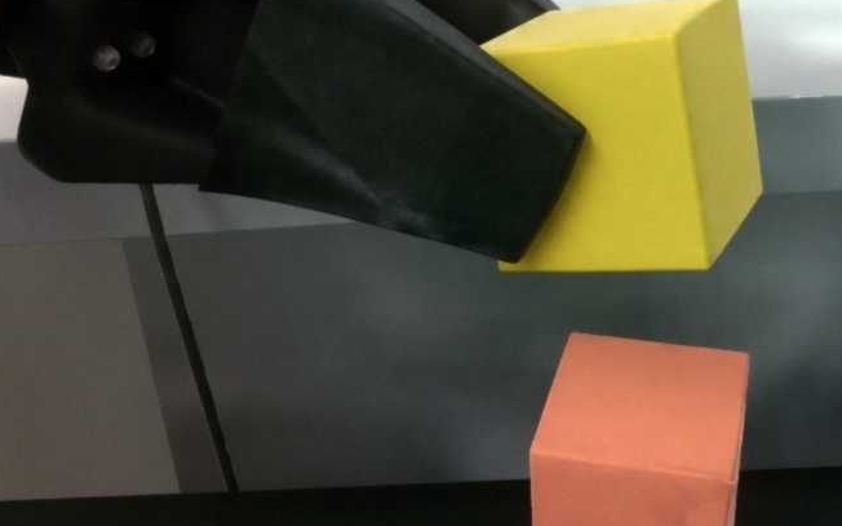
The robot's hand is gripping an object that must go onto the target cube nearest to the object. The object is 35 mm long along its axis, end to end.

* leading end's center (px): x=637, y=231
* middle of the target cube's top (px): x=645, y=397
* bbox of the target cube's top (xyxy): [527, 329, 750, 479]
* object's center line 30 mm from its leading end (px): x=608, y=50
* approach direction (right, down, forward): [-0.01, 0.88, 0.48]
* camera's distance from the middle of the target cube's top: 20.1 cm
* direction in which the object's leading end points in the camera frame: [0.16, 0.95, 0.28]
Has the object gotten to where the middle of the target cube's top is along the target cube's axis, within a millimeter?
no
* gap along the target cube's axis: 35.7 mm
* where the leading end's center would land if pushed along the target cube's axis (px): x=632, y=404
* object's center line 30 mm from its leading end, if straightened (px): x=642, y=59
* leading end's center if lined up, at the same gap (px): x=652, y=226
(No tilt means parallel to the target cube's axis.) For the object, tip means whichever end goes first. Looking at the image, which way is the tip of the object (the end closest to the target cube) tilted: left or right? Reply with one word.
right
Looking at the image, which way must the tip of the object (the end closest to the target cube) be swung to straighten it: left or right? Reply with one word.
left
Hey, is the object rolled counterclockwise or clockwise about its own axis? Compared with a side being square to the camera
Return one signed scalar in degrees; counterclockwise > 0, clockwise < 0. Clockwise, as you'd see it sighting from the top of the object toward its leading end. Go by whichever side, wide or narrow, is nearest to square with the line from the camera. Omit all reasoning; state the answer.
-22
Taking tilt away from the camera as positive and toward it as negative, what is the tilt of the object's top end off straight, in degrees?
+12°
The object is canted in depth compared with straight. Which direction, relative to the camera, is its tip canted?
Toward the camera
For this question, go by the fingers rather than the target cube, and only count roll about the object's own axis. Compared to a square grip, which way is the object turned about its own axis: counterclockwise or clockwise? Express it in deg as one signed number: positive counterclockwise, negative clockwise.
-7
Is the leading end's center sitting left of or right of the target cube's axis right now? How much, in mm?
left, 2.4 mm
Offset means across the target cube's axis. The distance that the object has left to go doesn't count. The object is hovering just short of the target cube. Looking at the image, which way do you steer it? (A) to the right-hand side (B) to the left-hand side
A
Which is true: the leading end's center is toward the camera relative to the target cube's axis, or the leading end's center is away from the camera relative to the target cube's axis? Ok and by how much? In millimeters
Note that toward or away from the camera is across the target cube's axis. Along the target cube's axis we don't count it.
toward, 1.8 mm
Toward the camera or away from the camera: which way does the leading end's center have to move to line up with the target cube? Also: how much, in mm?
away, 1.8 mm
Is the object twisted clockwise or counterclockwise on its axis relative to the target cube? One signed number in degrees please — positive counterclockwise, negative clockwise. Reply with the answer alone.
-10
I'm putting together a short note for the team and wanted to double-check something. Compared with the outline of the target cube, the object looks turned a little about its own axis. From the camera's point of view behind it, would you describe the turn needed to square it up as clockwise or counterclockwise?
Counterclockwise
